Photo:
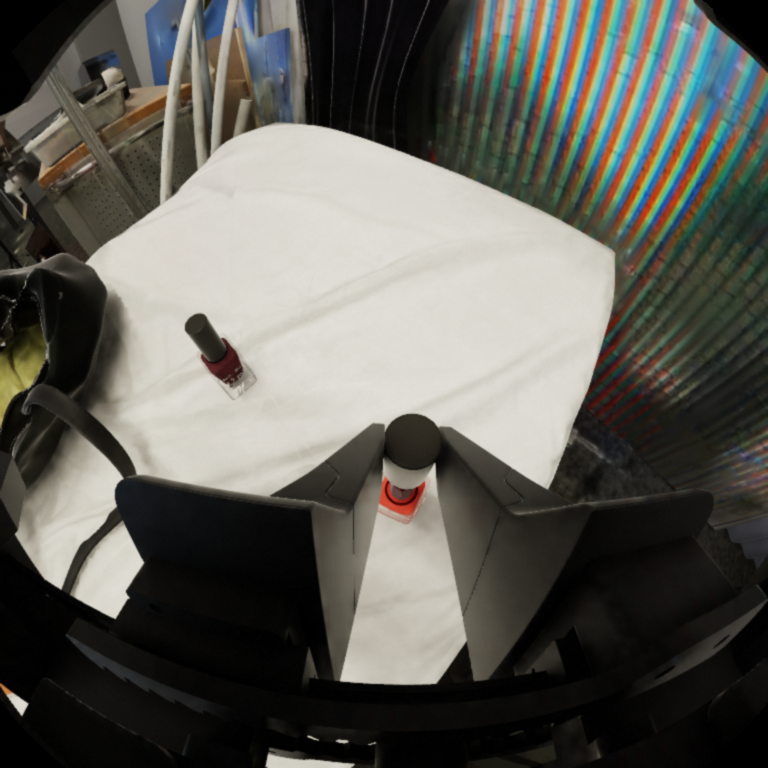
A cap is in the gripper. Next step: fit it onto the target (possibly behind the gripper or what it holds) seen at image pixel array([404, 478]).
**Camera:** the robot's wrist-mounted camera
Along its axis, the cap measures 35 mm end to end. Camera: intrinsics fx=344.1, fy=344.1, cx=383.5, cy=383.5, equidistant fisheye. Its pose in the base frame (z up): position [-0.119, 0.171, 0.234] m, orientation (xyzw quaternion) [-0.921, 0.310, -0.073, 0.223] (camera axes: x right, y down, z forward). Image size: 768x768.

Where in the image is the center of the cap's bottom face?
(406, 467)
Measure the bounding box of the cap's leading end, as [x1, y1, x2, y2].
[384, 446, 428, 489]
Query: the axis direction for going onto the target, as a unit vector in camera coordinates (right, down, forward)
[0.00, 0.46, 0.89]
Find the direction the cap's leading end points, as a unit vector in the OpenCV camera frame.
[0.01, 0.45, 0.89]
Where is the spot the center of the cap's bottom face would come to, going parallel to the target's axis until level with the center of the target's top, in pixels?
(402, 482)
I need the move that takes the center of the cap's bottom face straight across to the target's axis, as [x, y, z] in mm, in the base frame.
[2.0, 1.2, 0.0]
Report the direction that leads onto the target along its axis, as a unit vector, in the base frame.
[0.00, 0.00, -1.00]
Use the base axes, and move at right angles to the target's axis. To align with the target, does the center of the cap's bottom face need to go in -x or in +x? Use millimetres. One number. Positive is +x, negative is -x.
2.0
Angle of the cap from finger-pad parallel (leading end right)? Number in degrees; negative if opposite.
2
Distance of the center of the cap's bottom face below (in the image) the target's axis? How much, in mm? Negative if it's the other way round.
2.2
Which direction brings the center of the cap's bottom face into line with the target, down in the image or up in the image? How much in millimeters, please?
2.2 mm up
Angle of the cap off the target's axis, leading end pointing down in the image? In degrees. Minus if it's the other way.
0
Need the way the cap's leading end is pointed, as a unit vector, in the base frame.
[0.01, 0.00, -1.00]
